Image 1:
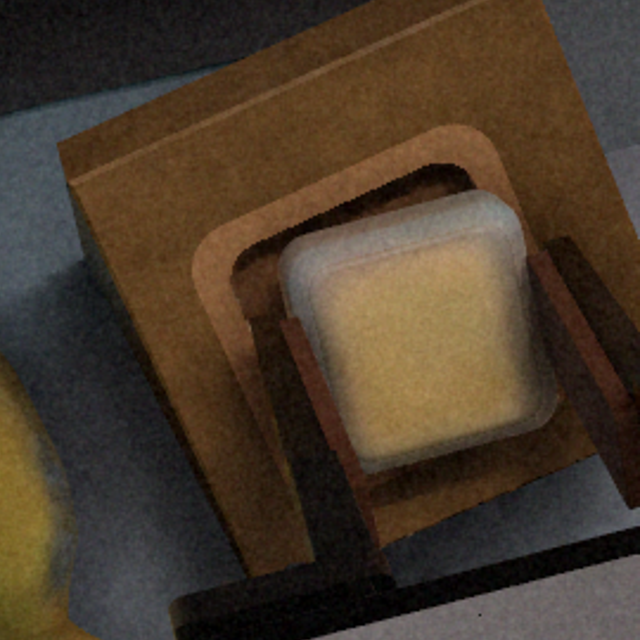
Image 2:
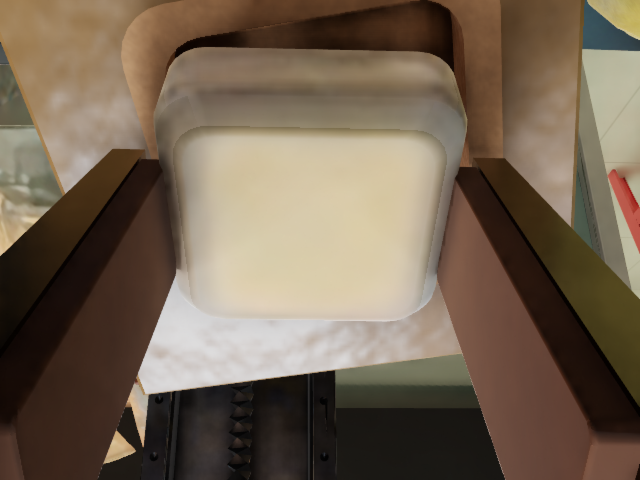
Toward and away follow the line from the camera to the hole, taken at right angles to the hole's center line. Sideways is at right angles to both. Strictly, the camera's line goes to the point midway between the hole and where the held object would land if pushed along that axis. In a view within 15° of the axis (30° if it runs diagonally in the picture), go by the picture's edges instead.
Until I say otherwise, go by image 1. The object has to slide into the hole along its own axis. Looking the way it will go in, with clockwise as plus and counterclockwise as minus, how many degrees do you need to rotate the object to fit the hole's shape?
-11°
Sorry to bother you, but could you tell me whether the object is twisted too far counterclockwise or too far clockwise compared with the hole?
Clockwise
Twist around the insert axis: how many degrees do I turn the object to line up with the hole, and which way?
11°, counterclockwise
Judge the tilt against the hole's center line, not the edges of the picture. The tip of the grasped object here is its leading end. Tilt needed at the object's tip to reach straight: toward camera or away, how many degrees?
Toward, 9°
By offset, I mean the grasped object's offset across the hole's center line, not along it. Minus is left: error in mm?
2 mm
